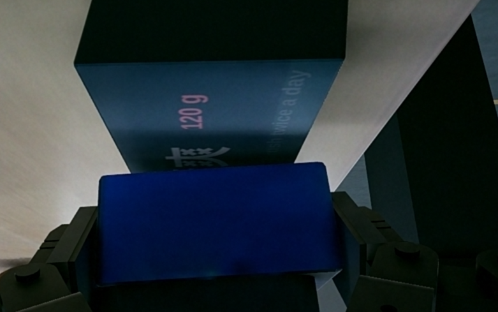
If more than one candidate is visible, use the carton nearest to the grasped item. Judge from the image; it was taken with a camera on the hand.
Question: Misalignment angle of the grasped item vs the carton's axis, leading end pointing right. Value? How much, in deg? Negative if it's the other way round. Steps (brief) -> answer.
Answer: Leading end at [211, 201]
30 mm back along its center line: [217, 296]
If it were straight, that would be at [212, 297]
The difference has a component of 5.2 px right
At about 3.26 px/mm, that's 5.2 / 3.26 = 1.6 mm
Its rear end leans asin(1.6 / 30) = 3° that way, so its leading end points left
Answer: -3

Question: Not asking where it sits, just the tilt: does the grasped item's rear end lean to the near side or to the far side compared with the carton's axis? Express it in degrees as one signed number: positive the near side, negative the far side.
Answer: 4
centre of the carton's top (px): [210, 178]
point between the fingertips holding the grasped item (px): [213, 230]
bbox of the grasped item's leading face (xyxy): [93, 158, 325, 231]
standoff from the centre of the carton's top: 7.6 mm
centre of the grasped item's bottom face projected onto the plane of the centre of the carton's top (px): [210, 179]
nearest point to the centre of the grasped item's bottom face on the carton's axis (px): [210, 201]
